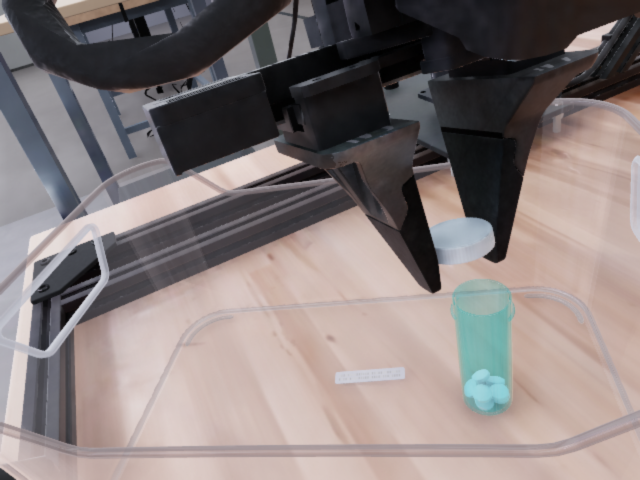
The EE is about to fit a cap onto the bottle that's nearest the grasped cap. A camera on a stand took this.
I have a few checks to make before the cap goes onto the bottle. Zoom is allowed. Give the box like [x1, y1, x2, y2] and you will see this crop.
[370, 200, 540, 370]
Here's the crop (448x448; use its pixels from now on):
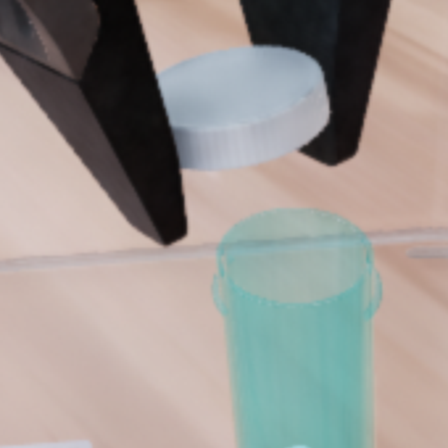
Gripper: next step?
Swing the cap's top 6.0° to the right and 8.8° nearer to the camera, pivoting on its leading end. Shift the cap 7.1 mm to the right and 1.4 mm nearer to the camera. Then slide it straight on.
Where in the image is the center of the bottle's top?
[293, 254]
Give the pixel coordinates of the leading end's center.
[234, 125]
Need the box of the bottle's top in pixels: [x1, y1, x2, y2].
[215, 206, 374, 306]
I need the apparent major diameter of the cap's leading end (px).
189
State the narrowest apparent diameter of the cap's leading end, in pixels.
83
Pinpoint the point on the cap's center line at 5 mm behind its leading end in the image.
[227, 94]
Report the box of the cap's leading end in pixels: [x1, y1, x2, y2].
[142, 83, 329, 172]
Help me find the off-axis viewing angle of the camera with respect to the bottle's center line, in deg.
48.9
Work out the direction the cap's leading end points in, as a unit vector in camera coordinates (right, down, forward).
[0.28, 0.88, 0.38]
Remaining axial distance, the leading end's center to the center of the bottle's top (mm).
23.5 mm
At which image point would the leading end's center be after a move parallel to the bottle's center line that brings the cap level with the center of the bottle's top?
[244, 250]
